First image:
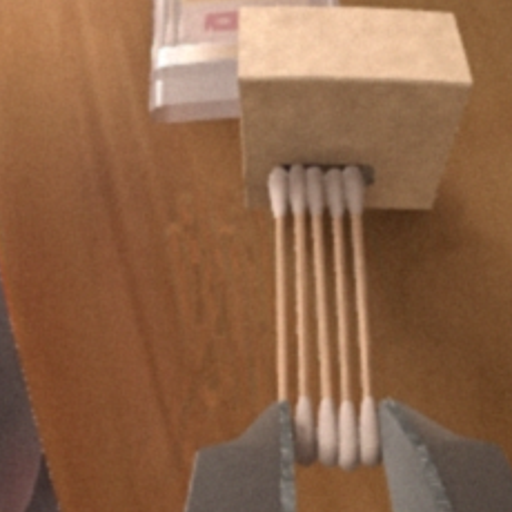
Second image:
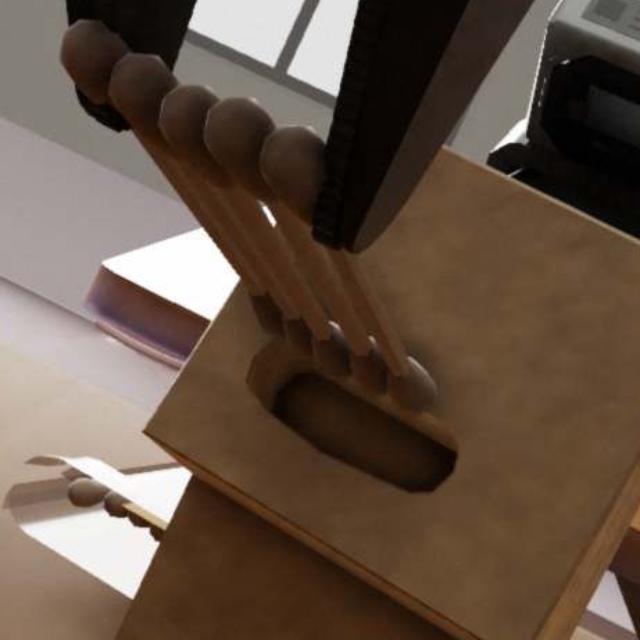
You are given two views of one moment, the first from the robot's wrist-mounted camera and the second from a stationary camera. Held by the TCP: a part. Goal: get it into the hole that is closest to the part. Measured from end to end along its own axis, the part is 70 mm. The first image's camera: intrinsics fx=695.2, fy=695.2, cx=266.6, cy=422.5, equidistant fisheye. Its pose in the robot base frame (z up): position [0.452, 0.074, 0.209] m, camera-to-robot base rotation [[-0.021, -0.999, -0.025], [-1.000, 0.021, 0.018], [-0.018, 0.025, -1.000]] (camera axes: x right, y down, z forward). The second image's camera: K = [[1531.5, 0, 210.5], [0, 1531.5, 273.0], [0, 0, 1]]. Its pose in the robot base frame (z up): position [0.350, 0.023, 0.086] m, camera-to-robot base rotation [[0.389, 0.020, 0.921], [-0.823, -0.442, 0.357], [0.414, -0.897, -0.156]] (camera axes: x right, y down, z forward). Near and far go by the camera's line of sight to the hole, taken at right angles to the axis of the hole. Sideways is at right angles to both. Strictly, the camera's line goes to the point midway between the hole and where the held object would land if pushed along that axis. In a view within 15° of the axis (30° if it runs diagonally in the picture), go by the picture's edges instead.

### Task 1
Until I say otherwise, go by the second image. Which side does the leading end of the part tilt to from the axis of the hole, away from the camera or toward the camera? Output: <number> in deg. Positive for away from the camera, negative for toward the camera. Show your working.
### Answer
Leading end at [350, 366]
50 mm back along its center line: [246, 200]
If it were straight, that would be at [256, 194]
The difference has a component of 0.4 px toward the camera
At about 11.87 px/mm, that's 0.4 / 11.87 = 0.0 mm
Its back end leans asin(0.0 / 50) = 0° that way
=> 0
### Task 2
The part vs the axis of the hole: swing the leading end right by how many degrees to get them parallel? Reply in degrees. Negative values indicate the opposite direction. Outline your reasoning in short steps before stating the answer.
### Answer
Leading end at [350, 366]
50 mm back along its center line: [246, 200]
If it were straight, that would be at [256, 194]
The difference has a component of 12.1 px left
At about 13.07 px/mm, that's 12.1 / 13.07 = 0.9 mm
Its back end leans asin(0.9 / 50) = 1° that way, so its leading end points right
=> -1
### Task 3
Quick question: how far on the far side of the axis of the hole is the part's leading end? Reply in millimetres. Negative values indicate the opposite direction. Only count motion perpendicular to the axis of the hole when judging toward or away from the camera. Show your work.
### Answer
The second image: leading end at [350, 366], hole at [347, 417]
The first image: leading end at [316, 167], hole at [325, 176]
Let g be the gap along the axis, d the offset away from the second image's camera, and s the offset to the right in the second image
s ≈ 3.0 mm
In the second image it looks 4.4 mm out along the axis: 0.27 g + 0.96 d - 0.03 s = 4.4
In the first image it looks -2.4 mm out along the axis: 0.79 g - 0.36 d - 0.5 s = -2.4
Solving: g = 0.9 mm, d = 4.4 mm
=> +4.4
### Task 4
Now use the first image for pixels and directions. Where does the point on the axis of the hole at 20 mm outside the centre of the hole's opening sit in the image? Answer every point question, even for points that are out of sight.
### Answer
[330, 247]
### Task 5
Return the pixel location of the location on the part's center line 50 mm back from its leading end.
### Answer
[326, 371]
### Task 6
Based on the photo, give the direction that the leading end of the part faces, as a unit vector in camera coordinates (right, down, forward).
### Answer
[-0.01, -0.96, 0.30]
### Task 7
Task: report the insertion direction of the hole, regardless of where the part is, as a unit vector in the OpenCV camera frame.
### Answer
[-0.01, -0.95, 0.31]
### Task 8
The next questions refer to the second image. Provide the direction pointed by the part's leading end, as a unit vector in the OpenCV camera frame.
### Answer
[0.24, 0.31, 0.92]
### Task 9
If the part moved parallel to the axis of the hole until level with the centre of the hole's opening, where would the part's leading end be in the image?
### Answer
[351, 368]
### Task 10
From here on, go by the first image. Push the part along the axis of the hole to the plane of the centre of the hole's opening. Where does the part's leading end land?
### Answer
[316, 163]
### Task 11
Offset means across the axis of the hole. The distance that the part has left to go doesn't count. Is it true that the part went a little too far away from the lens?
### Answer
No
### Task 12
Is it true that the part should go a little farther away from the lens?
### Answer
Yes
